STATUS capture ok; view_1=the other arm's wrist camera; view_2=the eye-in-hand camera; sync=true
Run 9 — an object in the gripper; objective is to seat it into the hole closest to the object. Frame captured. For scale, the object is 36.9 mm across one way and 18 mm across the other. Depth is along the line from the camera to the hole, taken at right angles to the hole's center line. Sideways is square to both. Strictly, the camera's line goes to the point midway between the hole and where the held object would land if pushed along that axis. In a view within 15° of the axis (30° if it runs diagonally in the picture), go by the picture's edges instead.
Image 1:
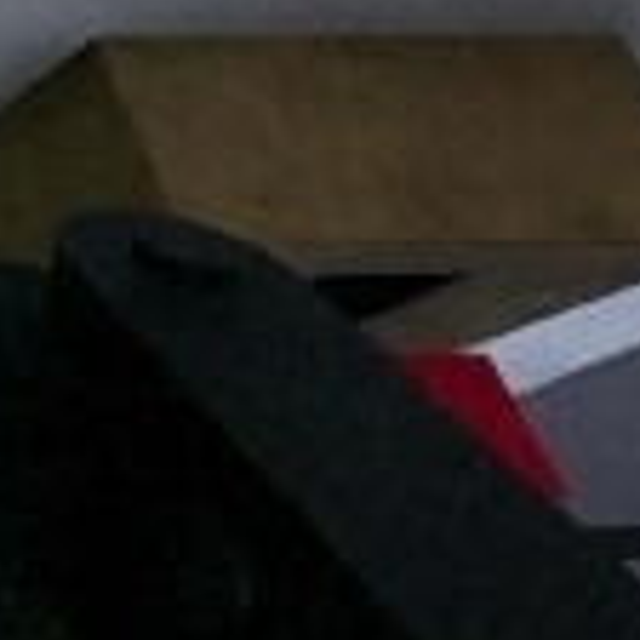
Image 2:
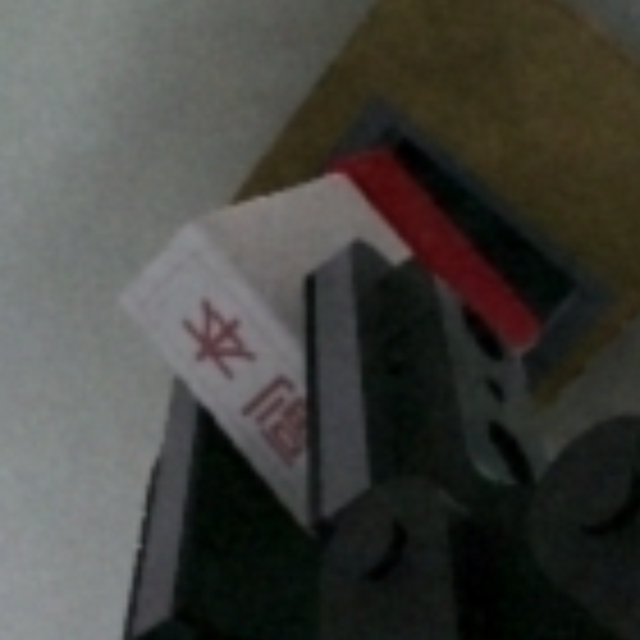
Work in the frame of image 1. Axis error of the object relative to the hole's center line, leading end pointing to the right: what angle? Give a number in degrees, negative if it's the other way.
-2

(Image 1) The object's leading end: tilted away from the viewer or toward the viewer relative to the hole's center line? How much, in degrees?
1° away

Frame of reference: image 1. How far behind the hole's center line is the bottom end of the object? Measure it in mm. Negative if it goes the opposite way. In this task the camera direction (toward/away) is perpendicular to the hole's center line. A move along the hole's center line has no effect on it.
-0.3

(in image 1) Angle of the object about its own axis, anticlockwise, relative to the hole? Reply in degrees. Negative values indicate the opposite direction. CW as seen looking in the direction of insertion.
-8

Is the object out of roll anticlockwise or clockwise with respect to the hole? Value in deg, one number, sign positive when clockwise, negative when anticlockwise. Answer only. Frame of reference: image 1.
8
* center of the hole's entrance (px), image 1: x=311, y=313
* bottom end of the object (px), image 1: x=345, y=386
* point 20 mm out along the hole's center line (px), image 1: x=375, y=443
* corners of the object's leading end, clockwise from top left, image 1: x=214, y=417, x=386, y=350, x=490, y=352, x=308, y=418
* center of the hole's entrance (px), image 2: x=442, y=256
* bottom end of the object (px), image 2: x=423, y=271
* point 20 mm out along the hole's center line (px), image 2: x=410, y=282
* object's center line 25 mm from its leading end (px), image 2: x=372, y=303
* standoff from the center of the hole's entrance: 11.5 mm
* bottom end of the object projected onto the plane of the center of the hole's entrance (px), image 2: x=440, y=257
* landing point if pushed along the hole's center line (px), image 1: x=309, y=313
